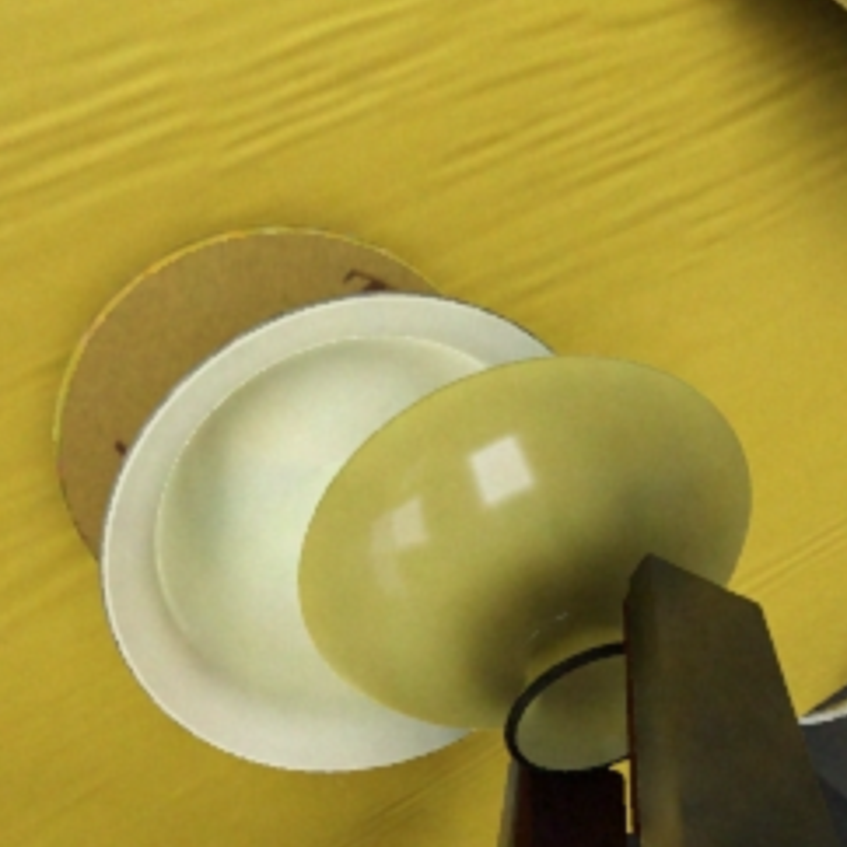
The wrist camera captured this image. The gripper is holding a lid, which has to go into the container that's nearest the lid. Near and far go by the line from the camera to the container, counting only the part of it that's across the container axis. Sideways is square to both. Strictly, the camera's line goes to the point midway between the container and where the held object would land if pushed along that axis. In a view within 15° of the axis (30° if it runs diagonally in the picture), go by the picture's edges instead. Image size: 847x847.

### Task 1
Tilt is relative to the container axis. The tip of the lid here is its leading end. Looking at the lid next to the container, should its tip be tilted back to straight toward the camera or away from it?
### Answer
Its tip should be tilted back away from the camera.
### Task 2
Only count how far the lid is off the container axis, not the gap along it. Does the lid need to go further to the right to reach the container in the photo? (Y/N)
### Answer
N
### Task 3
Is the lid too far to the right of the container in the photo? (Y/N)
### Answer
Y
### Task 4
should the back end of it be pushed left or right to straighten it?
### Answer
right
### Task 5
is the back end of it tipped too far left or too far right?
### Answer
left
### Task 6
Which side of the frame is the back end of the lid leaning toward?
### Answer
Left
